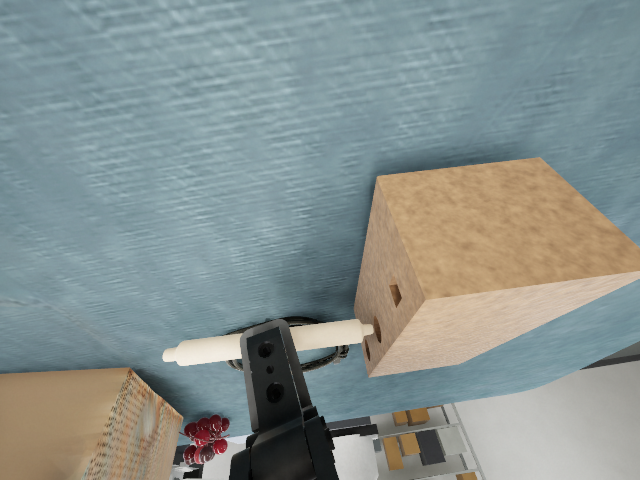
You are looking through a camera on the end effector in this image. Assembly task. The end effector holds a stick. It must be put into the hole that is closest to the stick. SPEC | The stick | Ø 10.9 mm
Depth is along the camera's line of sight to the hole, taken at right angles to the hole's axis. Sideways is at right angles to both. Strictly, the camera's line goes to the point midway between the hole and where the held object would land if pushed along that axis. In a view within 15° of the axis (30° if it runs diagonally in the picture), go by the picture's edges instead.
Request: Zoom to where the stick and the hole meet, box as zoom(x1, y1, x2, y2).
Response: zoom(270, 250, 390, 370)
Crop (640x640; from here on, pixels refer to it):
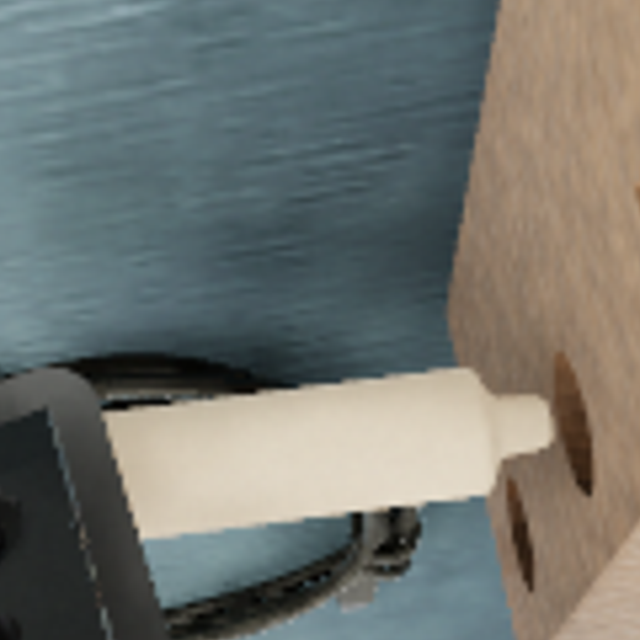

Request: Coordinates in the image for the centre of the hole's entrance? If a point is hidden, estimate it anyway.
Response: [572, 421]

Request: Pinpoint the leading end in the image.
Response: [548, 420]

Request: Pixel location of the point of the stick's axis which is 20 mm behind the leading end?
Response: [332, 448]

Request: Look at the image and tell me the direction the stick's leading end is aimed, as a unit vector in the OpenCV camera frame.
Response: [0.99, -0.11, 0.04]

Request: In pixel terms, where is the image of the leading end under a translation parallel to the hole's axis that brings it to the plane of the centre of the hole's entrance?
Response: [568, 417]

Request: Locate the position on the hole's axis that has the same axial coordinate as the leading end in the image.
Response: [553, 424]
